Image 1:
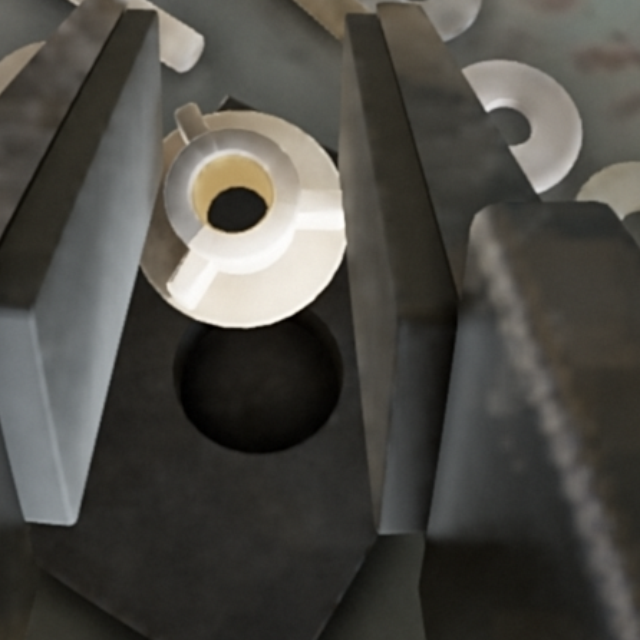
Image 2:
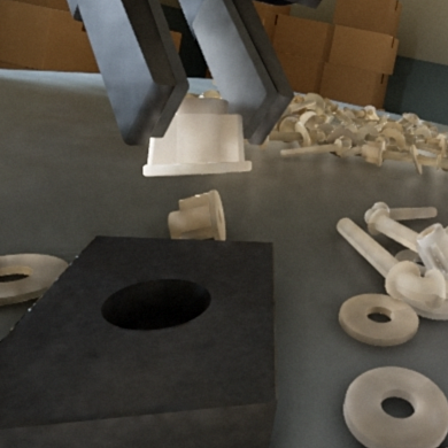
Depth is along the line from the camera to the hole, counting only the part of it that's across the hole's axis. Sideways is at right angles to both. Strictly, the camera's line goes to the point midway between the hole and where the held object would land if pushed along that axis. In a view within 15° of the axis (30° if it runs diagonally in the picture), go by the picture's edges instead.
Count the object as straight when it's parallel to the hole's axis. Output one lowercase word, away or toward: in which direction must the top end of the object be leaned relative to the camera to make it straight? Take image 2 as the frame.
toward
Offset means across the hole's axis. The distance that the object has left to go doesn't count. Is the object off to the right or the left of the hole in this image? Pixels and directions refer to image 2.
The right
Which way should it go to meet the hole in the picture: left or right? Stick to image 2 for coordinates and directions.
Left
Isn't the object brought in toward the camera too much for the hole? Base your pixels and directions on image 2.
Yes
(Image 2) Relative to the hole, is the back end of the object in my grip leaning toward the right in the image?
No
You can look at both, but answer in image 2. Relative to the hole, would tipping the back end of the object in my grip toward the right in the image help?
Yes
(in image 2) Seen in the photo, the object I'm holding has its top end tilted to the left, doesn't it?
Yes
